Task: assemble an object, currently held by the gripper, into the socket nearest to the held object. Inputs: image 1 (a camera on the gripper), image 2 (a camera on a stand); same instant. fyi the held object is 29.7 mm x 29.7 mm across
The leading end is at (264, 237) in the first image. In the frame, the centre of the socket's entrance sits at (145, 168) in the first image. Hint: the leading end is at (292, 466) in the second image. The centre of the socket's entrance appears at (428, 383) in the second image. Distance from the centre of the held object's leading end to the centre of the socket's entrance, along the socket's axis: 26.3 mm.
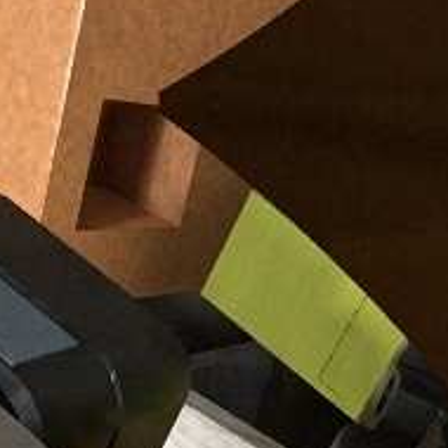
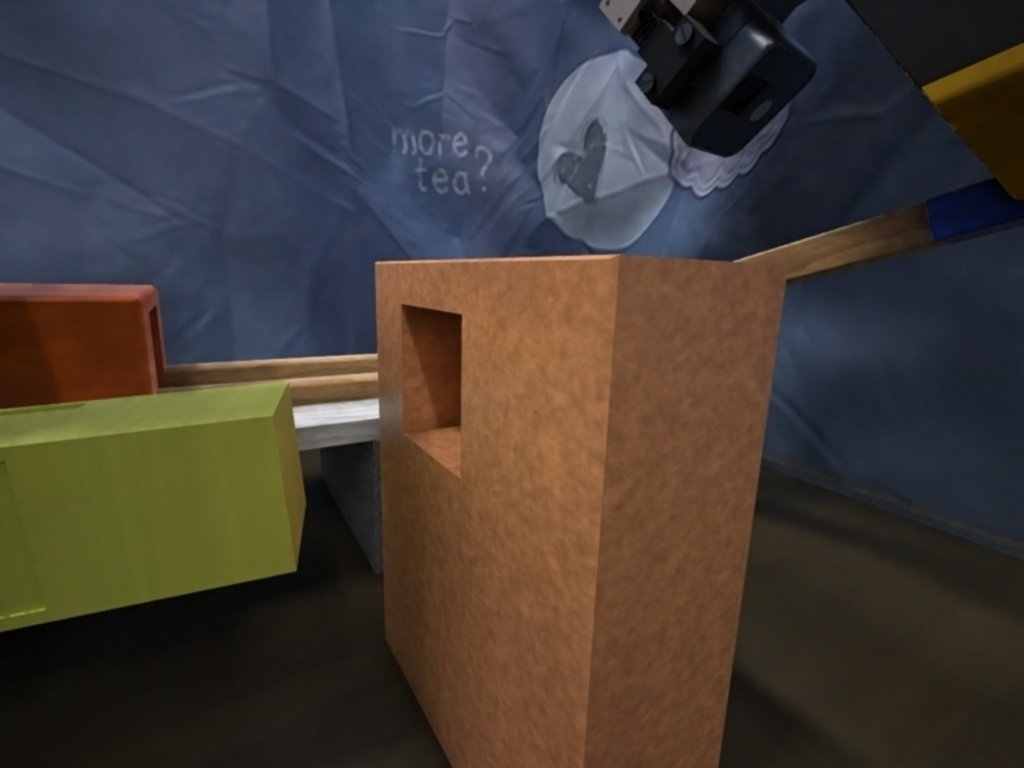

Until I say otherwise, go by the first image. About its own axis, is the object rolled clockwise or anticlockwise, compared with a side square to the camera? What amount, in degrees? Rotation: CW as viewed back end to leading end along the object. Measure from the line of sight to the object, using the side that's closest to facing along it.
Anticlockwise, 26.5°

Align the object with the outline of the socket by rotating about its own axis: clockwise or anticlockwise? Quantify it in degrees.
Clockwise, 0.6°

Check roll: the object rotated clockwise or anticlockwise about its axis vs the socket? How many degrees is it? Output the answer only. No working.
Anticlockwise, 0.6°

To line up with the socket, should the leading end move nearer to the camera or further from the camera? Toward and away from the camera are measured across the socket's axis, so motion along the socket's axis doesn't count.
Nearer

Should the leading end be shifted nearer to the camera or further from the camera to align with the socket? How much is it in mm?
Nearer, 18.5 mm

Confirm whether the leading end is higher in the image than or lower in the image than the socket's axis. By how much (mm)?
Lower, 2.5 mm

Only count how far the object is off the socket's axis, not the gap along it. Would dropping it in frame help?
No

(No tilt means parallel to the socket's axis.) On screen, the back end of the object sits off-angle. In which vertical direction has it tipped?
Down

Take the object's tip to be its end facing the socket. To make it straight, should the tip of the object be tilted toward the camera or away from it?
The tip should be tilted 8.1° away from the camera.

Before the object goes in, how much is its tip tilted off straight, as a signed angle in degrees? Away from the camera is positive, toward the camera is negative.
-8.1°
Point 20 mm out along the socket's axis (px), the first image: (205, 197)
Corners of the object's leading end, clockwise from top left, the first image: (251, 190), (322, 186), (275, 277), (200, 293)
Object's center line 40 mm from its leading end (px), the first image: (383, 331)
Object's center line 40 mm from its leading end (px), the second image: (52, 501)
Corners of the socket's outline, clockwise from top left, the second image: (401, 303), (461, 314), (460, 479), (403, 434)
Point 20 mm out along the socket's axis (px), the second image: (329, 392)
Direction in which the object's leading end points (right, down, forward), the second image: [0.95, -0.11, 0.30]
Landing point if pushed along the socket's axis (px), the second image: (414, 447)
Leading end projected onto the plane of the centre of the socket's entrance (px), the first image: (188, 200)
